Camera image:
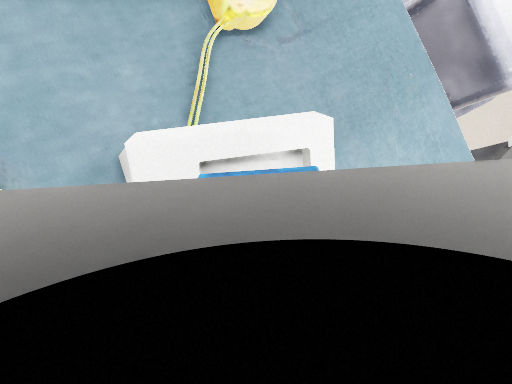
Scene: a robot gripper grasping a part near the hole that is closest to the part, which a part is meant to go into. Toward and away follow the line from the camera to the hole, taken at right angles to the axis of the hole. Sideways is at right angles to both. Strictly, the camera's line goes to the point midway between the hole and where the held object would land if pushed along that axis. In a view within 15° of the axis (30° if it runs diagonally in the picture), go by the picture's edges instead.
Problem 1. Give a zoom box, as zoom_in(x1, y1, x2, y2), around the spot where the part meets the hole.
zoom_in(120, 80, 370, 330)
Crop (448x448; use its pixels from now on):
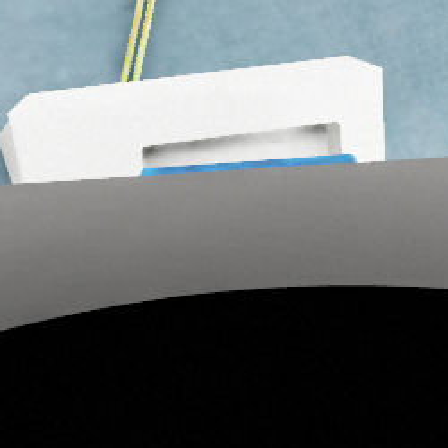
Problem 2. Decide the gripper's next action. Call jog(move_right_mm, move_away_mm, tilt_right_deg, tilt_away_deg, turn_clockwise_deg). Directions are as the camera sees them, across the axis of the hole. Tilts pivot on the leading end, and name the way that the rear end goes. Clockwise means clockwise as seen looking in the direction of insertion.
jog(2.0, -2.7, 12, -8, 0)
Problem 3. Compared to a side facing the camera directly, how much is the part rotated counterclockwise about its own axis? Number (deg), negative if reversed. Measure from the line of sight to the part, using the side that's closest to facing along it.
3
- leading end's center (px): (254, 252)
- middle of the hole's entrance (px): (251, 228)
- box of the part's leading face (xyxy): [138, 153, 356, 336]
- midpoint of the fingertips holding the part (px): (256, 293)
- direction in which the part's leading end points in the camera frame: [0.00, -0.49, 0.87]
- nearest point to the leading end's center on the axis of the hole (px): (257, 242)
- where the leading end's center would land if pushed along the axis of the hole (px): (248, 237)
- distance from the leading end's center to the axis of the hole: 3 mm
